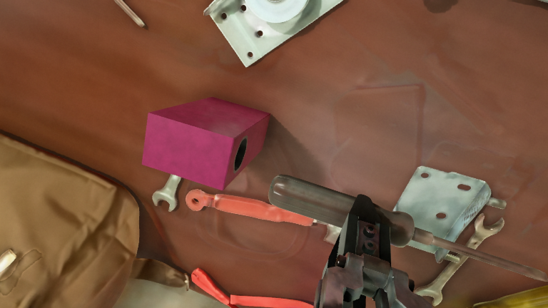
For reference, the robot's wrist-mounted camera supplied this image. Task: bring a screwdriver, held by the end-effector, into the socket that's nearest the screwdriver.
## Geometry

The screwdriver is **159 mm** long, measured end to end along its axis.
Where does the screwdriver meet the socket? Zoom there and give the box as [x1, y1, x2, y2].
[190, 100, 380, 290]
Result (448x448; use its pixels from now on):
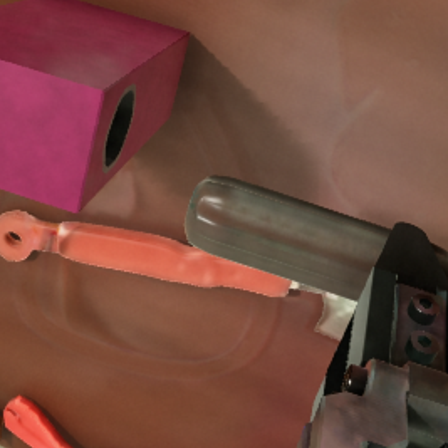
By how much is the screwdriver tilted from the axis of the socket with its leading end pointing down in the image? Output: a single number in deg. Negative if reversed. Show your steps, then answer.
Leading end at (190, 205)
30 mm back along its center line: (302, 242)
If it were straight, that would be at (302, 241)
The difference has a component of 1.0 px down in the image
At about 3.96 px/mm, that's 1.0 / 3.96 = 0.3 mm
Its tail end leans asin(0.3 / 30) = 1° that way, so its leading end points up in the image
=> -1
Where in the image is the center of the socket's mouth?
(119, 128)
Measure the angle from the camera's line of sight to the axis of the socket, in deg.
77
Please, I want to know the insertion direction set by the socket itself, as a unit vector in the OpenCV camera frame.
[-0.95, -0.29, 0.12]
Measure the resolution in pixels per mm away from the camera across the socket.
0.8
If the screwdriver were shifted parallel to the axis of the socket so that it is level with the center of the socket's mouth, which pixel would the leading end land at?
(99, 176)
